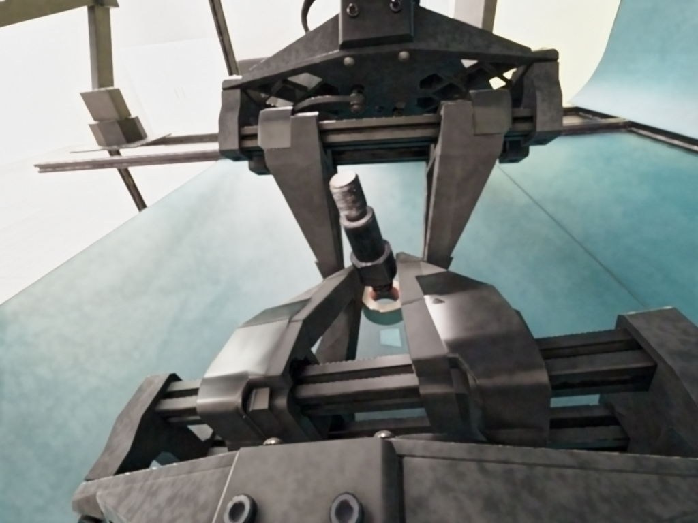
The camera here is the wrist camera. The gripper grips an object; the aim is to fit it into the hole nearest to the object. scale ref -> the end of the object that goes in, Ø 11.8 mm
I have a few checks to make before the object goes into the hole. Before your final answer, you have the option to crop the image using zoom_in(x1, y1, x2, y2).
zoom_in(320, 200, 440, 320)
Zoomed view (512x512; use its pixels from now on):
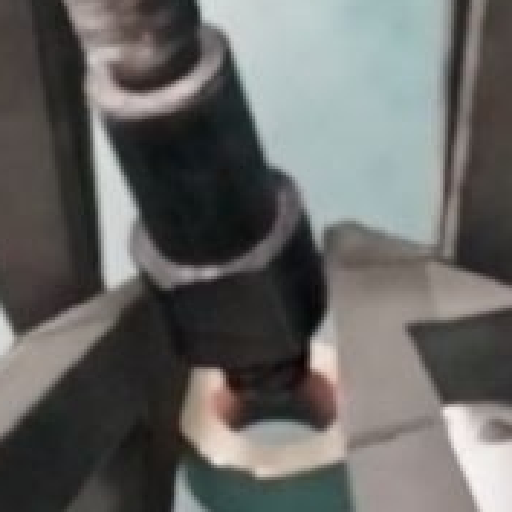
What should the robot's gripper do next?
Swing the object's back end 12° to the right and 12° further from the camera, pivoting on its leading end. Shift the object 3 mm nearer to the camera. Then guide it straight in.
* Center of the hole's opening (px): (277, 401)
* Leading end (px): (268, 369)
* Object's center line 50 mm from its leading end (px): (150, 51)
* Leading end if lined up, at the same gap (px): (277, 387)
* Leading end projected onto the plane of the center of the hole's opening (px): (268, 383)
